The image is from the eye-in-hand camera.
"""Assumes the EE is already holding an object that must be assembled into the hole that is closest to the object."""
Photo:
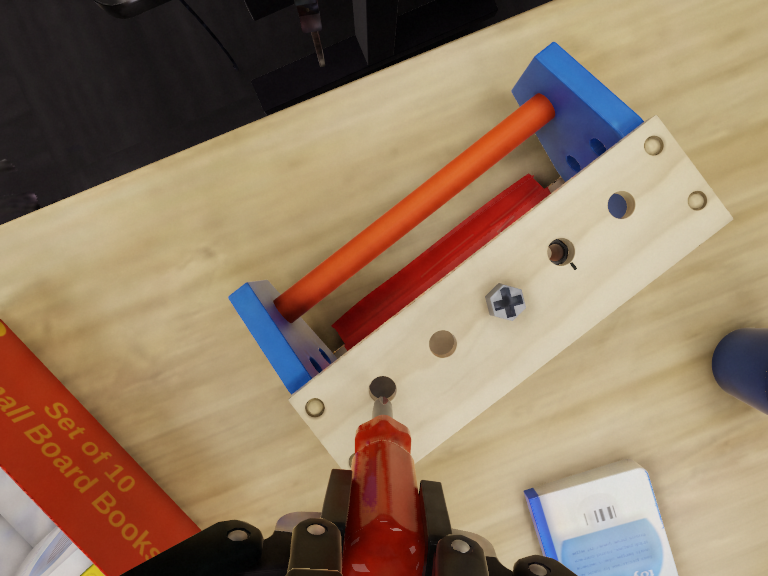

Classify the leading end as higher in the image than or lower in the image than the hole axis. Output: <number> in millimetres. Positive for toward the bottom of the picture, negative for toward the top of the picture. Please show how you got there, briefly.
Leading end at [382, 399], hole at [382, 389]
Gap along the axis ≈ 2.4 mm
Pushed straight in, it lands at [382, 398]
Its miss has a component of 9.0 px toward the bottom of the picture
Scale that way ≈ 1.85 px/mm
Offset = 9.0 / 1.85 = 4.9 mm
Answer: 4.9

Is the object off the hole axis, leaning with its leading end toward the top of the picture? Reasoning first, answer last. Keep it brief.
Leading end at [382, 399]
50 mm back along its center line: [382, 439]
If it were straight, that would be at [383, 430]
The difference has a component of 9.8 px toward the bottom of the picture
At about 2.28 px/mm, that's 9.8 / 2.28 = 4.3 mm
Its tail end leans asin(4.3 / 50) = 5° that way, so its leading end points toward the top of the picture
Answer: yes
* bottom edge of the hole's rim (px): [382, 403]
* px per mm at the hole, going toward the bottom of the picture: 1.9
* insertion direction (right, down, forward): [-0.01, -0.04, 1.00]
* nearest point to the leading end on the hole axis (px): [382, 390]
